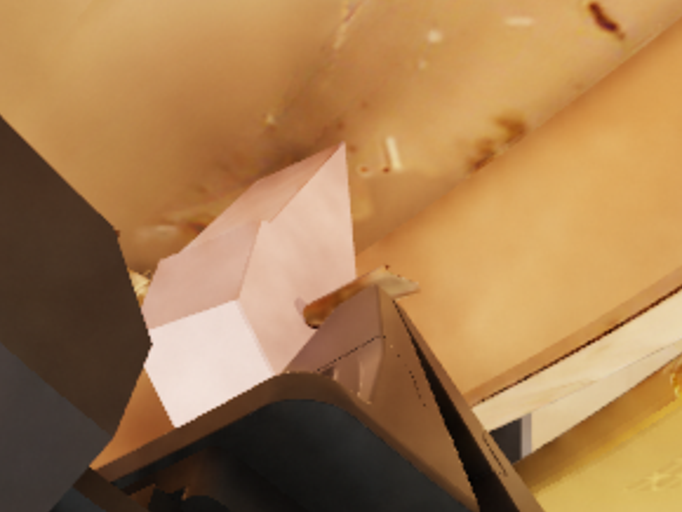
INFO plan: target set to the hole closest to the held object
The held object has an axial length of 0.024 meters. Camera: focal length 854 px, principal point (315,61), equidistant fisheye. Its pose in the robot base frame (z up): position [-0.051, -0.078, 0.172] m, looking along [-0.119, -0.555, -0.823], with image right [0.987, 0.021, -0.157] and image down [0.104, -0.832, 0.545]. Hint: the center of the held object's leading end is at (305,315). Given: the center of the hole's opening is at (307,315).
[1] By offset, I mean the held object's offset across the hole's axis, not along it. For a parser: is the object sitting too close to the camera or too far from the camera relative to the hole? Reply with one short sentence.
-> It is too close to the camera.

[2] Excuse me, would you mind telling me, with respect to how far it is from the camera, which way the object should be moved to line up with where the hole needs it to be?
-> Farther from the camera

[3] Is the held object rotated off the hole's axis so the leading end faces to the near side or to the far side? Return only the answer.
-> Near side

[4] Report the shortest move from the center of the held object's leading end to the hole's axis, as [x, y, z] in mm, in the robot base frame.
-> [1.1, -1.4, -2.0]

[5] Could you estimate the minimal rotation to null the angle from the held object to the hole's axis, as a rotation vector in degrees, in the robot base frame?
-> [5, -7, 8]

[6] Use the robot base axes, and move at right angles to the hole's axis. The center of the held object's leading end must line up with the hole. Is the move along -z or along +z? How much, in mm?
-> -z, 2 mm
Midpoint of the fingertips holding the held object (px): (374,303)
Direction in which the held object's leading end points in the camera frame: [-0.89, 0.39, 0.24]
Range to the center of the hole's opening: 17.6 cm
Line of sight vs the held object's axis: 69.3°
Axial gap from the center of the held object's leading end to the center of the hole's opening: 1 mm
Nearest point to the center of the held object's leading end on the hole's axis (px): (311,313)
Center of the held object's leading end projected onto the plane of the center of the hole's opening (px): (300,317)
